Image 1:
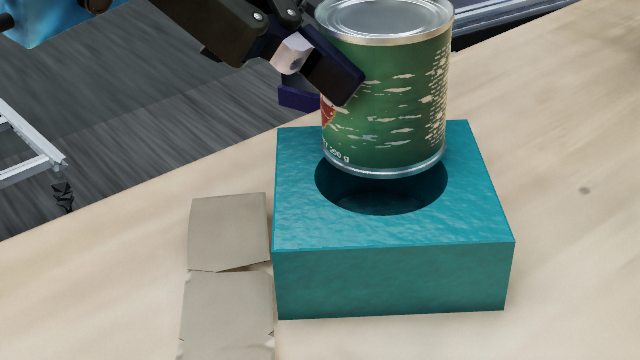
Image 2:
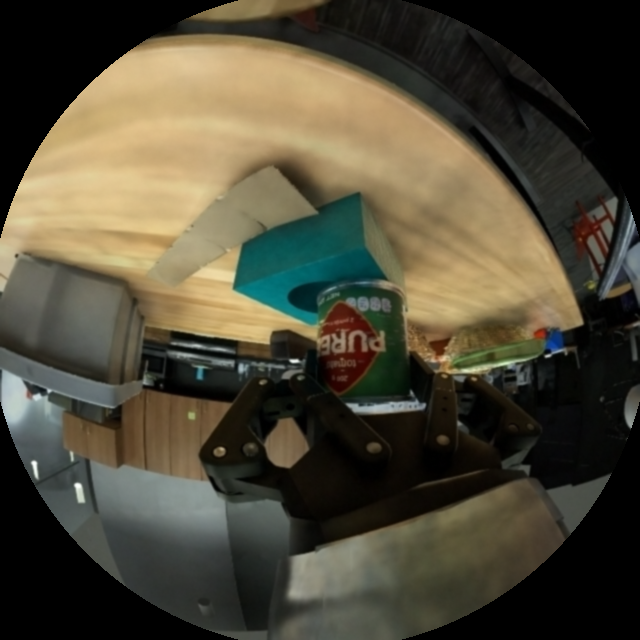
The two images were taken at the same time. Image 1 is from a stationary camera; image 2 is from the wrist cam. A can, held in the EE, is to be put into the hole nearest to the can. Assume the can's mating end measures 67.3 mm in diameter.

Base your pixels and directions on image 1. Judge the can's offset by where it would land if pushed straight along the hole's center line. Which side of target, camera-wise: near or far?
Far.
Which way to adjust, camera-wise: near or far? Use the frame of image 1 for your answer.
Near.
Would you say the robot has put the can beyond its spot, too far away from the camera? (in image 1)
Yes
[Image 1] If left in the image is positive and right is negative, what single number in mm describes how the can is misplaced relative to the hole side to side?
-1 mm
